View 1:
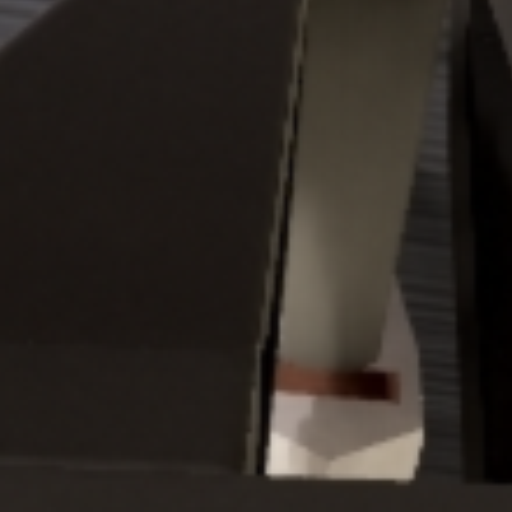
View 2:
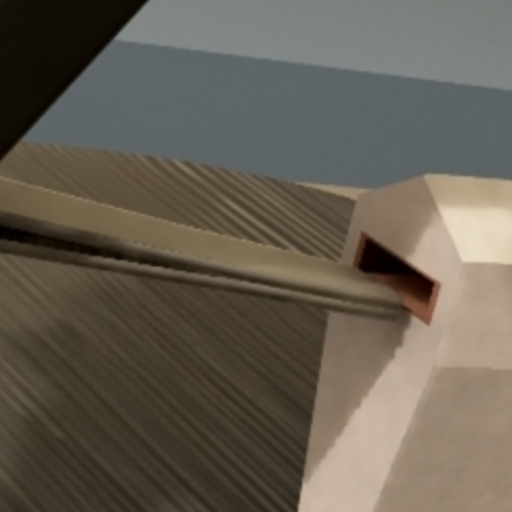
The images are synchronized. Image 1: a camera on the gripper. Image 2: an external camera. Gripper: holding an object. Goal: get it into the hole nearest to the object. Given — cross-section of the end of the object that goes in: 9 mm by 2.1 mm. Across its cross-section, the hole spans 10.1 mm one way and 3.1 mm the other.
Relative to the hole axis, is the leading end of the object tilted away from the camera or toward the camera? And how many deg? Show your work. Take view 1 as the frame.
If it were straight, the object would be seen about 46° from end-on
It's seen about 36° from end-on
Its rear end leans 46 - 36 = 10° toward the camera, so its leading end points away from the camera
Answer: 10° away
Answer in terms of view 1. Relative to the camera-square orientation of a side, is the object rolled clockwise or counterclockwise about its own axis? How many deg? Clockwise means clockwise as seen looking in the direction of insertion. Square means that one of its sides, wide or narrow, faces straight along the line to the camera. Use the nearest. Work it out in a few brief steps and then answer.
Across its leading end, its midline runs from (280, 358) to (377, 362)
Square to the camera, that would run from (280, 355) to (376, 365)
So it's rolled about 4° counterclockwise
Answer: 4° counterclockwise
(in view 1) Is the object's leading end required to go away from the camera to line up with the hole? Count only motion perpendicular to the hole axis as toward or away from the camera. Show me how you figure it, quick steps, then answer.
View 1: leading end at (328, 360), hole at (327, 380)
View 2: leading end at (383, 296), hole at (395, 277)
Let g be the gap along the axis, d the offset away from view 1's camera, and s the offset to the right in view 1
s ≈ -0.2 mm
In view 1 it looks 1.6 mm out along the axis: 0.72 g + 0.7 d = 1.6
In view 2 it looks 1.6 mm across the axis (down is positive): 0.87 d - 0.49 s = 1.6
Solving: g = 0.5 mm, d = 1.7 mm
Answer: No
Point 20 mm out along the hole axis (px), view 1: (366, 193)
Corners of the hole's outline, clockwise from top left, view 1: (265, 361), (388, 372), (389, 400), (265, 389)
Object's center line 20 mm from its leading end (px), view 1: (346, 201)
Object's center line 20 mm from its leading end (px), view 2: (198, 256)
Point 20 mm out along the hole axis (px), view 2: (186, 267)
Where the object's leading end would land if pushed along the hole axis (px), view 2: (389, 296)
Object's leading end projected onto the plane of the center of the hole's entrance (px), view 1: (327, 366)
